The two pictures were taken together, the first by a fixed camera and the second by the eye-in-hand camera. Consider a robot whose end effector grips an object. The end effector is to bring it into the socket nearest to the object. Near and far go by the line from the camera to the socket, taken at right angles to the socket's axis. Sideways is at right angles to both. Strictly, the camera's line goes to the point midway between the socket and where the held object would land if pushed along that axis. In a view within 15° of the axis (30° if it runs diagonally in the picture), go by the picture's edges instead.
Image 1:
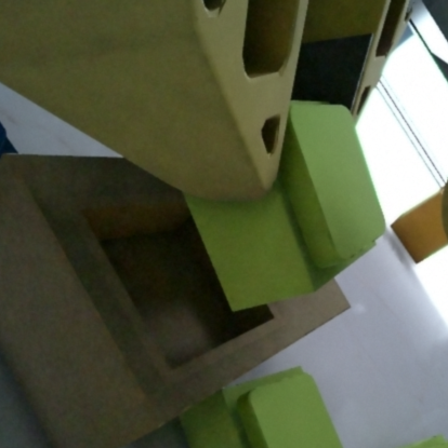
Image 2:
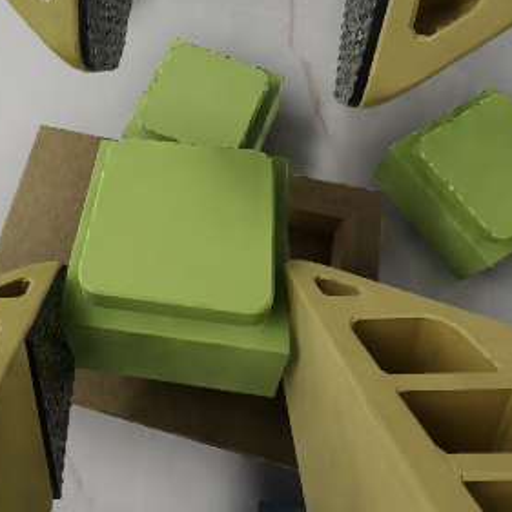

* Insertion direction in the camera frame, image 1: [-0.70, 0.43, 0.57]
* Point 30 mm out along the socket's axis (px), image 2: (258, 248)

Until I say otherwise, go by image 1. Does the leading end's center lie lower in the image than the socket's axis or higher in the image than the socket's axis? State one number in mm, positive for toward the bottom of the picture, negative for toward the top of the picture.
-1

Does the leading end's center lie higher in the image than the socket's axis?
Yes
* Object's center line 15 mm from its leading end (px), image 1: (305, 193)
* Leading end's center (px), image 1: (247, 216)
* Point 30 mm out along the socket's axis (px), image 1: (292, 184)

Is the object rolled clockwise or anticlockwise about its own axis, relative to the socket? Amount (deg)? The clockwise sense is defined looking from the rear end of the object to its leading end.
Anticlockwise, 7°

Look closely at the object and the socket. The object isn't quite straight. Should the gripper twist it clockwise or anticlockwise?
clockwise
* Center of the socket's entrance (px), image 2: (249, 282)
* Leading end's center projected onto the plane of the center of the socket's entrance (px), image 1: (216, 243)
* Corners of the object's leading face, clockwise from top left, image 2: (110, 198), (274, 215), (274, 398), (72, 367)
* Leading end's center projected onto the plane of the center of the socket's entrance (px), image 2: (185, 294)
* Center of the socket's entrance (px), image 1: (191, 271)
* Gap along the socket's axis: 11 mm

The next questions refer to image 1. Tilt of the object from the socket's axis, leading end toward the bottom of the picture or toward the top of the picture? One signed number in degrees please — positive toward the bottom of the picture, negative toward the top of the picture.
-15

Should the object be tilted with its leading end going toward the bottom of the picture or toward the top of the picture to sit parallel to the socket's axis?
Down
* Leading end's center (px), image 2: (182, 285)
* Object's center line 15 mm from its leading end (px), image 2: (182, 243)

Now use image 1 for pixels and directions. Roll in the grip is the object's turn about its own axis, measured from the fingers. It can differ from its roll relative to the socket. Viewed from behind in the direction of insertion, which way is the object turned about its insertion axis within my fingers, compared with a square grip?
Clockwise

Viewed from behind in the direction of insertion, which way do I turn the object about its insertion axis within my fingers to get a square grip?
Anticlockwise

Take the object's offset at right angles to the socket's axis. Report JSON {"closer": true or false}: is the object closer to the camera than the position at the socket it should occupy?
{"closer": false}

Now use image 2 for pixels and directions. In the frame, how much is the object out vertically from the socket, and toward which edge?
2 mm, toward the bottom edge

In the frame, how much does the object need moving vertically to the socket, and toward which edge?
2 mm, toward the top edge
